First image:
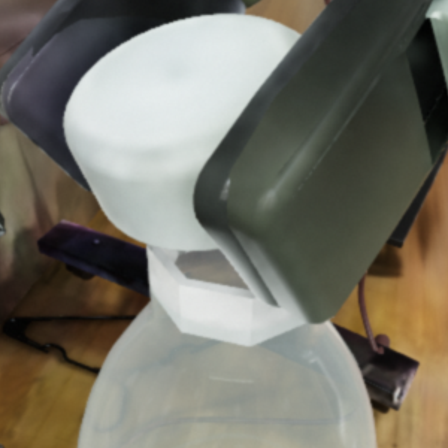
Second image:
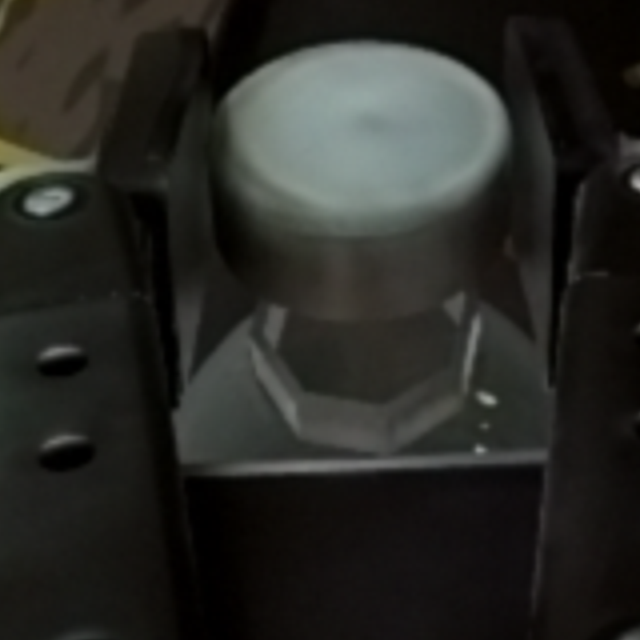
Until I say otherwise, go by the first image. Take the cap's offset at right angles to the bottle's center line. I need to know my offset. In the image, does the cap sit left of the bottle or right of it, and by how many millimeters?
Left of it, 2 mm
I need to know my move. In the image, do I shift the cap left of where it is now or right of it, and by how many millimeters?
Right of it, 2 mm
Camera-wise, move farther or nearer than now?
Farther
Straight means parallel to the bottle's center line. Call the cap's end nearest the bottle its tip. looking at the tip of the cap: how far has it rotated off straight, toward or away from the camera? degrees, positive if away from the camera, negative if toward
+11.1°
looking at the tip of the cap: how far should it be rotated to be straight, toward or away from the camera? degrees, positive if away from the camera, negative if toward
-11.1°
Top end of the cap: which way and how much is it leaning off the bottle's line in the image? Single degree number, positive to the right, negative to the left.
-11.1°
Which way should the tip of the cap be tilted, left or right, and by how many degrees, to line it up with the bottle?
Left, 11.1 degrees
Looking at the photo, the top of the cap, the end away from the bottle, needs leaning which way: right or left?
right
